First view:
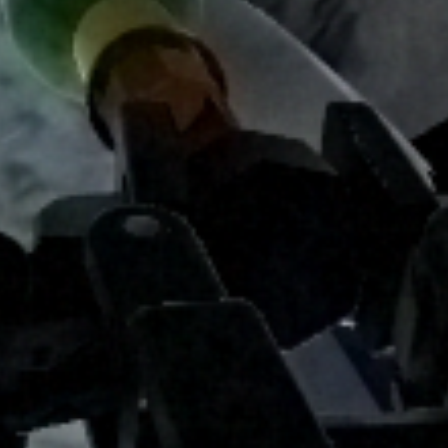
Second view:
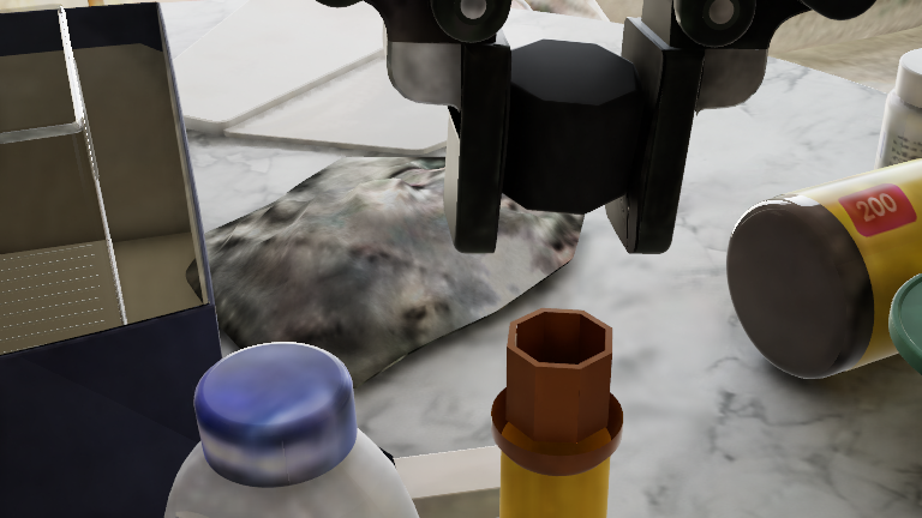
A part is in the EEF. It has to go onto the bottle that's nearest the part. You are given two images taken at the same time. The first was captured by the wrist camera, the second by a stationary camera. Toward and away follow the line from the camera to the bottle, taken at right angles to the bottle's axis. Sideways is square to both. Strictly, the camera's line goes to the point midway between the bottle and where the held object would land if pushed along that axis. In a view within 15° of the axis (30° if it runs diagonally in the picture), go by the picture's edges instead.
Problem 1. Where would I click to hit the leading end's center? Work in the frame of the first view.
(245, 213)

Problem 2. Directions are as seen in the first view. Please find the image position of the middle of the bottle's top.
(178, 134)

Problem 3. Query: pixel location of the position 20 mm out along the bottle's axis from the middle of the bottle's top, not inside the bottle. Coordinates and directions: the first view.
(203, 179)

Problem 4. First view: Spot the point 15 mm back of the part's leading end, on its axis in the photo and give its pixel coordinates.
(267, 247)

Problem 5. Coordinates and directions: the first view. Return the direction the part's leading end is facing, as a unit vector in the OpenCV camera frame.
[-0.04, -0.24, 0.97]

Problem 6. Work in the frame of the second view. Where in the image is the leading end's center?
(554, 176)

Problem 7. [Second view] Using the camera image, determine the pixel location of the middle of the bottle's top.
(560, 337)

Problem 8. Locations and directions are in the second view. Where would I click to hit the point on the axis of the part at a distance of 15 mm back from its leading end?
(565, 104)

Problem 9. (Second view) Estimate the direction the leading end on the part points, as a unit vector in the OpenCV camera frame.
[-0.07, 0.79, 0.61]

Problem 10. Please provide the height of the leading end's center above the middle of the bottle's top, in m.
0.0362

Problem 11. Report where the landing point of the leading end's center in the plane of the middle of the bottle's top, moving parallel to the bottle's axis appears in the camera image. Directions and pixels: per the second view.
(549, 342)

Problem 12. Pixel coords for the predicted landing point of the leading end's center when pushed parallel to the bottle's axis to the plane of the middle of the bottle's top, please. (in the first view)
(192, 126)

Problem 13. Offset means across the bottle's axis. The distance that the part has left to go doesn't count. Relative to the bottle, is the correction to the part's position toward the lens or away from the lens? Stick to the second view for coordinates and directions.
Away from the lens

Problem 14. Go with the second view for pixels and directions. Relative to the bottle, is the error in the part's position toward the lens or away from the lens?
Toward the lens

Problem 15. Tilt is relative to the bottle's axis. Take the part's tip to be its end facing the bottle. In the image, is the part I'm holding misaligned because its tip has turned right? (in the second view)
No

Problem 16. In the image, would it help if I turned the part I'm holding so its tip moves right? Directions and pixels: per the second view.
Yes

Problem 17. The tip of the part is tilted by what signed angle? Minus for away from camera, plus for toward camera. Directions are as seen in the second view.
-6°

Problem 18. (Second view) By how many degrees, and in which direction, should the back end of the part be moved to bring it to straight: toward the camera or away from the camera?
6°, away from the camera
